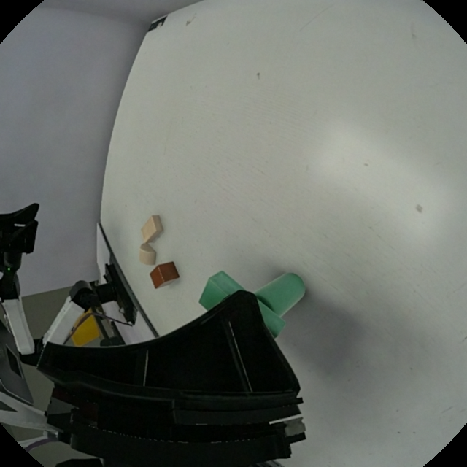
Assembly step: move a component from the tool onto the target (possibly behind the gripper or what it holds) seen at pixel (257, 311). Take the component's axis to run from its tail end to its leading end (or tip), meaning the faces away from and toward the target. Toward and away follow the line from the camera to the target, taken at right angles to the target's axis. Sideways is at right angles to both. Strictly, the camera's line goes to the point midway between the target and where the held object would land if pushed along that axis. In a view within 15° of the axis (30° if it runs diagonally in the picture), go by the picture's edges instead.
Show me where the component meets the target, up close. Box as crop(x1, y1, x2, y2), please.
crop(180, 250, 300, 370)
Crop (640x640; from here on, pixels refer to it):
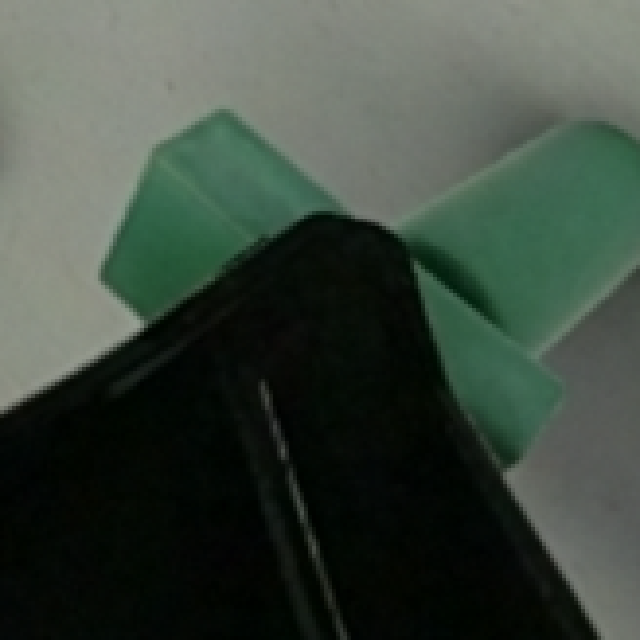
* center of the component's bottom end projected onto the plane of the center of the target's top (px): x=389, y=280
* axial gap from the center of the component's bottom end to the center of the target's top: 9.5 mm
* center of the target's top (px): x=413, y=329
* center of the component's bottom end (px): x=350, y=305
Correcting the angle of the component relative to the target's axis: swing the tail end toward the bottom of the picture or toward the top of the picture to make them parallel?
up
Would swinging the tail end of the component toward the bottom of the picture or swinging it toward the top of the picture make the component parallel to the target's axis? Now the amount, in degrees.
up, 8.4 deg
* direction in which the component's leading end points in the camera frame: [0.57, -0.24, 0.79]
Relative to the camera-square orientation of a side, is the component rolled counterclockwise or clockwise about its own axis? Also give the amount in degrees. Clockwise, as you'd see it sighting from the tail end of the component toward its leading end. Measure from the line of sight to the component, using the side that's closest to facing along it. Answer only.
counterclockwise, 7.9 deg
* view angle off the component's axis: 46.4 deg
